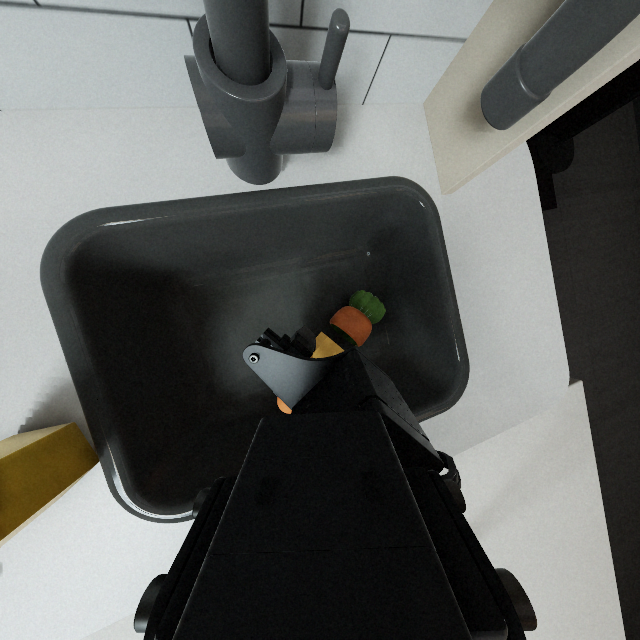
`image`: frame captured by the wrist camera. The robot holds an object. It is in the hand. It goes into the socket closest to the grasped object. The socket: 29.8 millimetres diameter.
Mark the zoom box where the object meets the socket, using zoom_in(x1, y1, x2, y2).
zoom_in(260, 310, 400, 450)
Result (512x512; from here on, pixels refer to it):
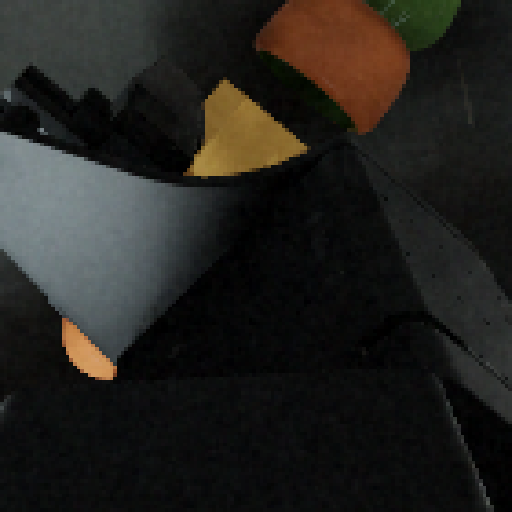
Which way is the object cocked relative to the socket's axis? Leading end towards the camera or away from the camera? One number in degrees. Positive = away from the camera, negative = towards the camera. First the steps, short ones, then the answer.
If it were straight, the object would be seen about 84° from end-on
It's seen about 90° from end-on
Its rear end leans 90 - 84 = 6° away from the camera, so its leading end points towards the camera
Answer: -6
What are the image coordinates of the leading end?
(277, 122)
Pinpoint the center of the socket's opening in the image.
(306, 90)
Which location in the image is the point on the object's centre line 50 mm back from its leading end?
(132, 300)
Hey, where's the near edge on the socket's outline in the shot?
(313, 81)
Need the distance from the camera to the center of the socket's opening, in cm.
17.4 cm
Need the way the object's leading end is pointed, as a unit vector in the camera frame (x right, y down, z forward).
[0.64, -0.77, 0.05]
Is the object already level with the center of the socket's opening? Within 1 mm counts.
No
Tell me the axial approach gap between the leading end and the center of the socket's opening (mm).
12.4 mm
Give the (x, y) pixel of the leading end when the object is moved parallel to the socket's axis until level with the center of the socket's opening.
(312, 80)
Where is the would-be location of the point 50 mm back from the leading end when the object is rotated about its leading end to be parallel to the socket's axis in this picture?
(128, 304)
